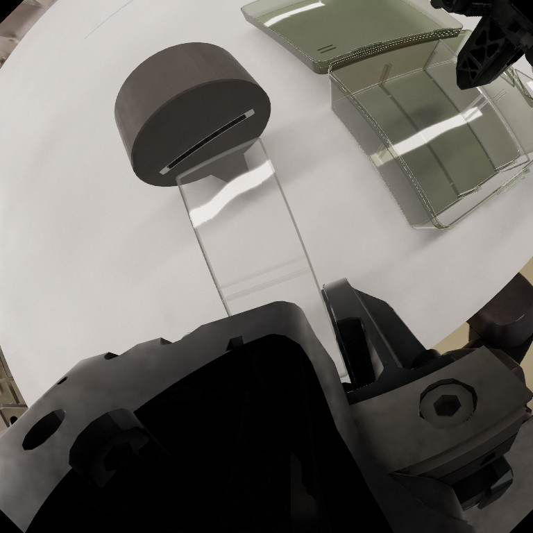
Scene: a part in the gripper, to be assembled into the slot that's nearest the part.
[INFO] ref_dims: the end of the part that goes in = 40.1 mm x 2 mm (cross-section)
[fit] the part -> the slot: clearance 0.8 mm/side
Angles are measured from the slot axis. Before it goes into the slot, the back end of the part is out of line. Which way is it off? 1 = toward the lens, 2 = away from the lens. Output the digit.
2

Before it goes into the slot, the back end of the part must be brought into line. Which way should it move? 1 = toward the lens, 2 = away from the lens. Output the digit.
1

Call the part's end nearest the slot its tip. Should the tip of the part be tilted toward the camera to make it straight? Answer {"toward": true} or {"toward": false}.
{"toward": false}

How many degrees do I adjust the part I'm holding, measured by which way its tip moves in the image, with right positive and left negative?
-8.9°

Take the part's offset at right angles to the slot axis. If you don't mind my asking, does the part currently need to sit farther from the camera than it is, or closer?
farther
